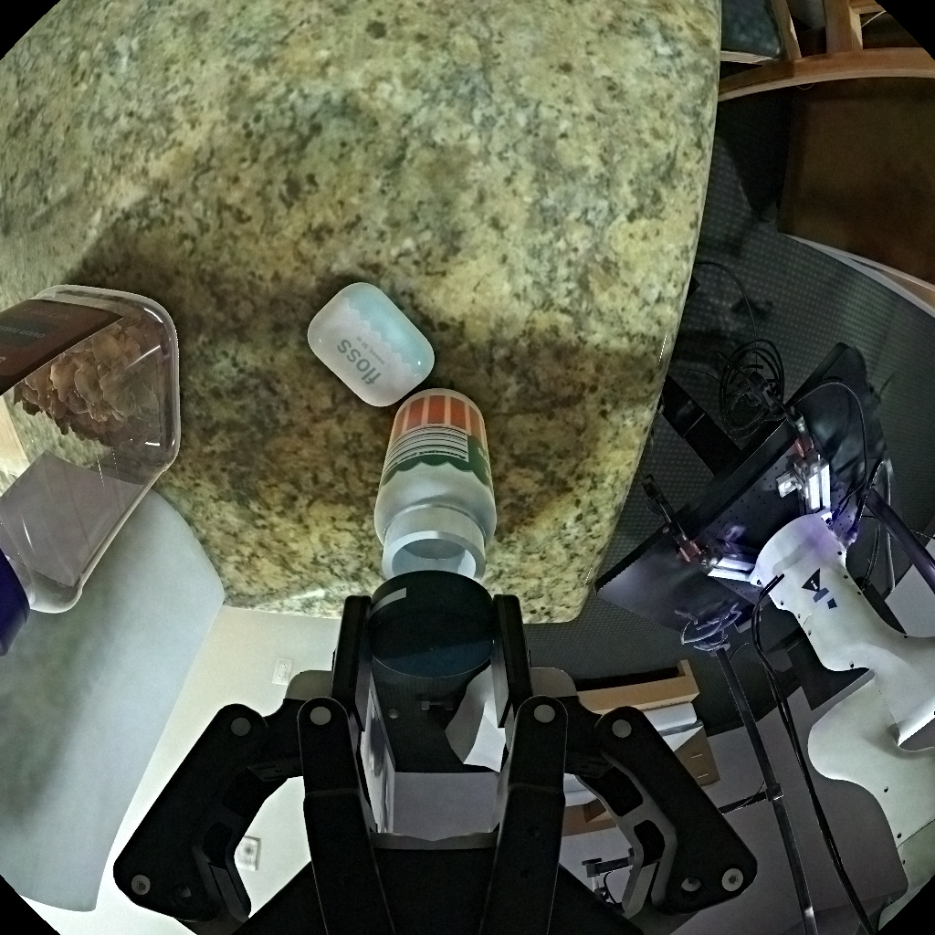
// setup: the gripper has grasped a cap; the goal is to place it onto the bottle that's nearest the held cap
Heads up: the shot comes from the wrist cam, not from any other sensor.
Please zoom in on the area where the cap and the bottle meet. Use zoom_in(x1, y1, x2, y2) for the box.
zoom_in(320, 470, 530, 680)
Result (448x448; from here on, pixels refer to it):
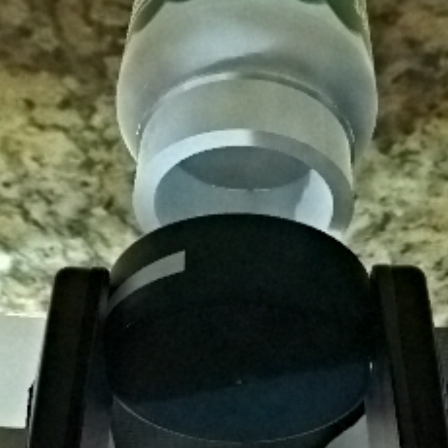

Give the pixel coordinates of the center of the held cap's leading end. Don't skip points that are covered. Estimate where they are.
x=239, y=301

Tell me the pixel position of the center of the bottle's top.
x=243, y=209

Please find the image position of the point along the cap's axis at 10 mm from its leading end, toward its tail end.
x=239, y=355

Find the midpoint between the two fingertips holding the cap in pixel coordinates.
x=239, y=299

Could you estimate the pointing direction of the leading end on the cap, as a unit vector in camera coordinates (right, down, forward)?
[-0.06, -0.54, 0.84]

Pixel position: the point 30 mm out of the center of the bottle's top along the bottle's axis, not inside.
x=241, y=356

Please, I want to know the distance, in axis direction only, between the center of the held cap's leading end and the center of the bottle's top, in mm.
22.9

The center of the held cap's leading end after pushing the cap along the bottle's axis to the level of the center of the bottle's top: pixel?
x=241, y=191

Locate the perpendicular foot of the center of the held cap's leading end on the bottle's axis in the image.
x=241, y=318

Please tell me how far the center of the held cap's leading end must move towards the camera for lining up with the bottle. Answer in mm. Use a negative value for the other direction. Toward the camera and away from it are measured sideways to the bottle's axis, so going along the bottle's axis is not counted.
-4.6

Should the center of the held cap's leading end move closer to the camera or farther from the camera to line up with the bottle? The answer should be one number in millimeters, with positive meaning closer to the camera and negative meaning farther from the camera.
-4.6

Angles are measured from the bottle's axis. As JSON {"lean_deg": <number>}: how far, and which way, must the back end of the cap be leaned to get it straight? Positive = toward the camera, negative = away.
{"lean_deg": -2}

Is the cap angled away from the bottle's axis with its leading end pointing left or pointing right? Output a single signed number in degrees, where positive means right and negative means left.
-1

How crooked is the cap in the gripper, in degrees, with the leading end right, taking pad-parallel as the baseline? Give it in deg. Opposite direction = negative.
0

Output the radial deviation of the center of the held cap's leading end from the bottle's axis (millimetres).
4.7
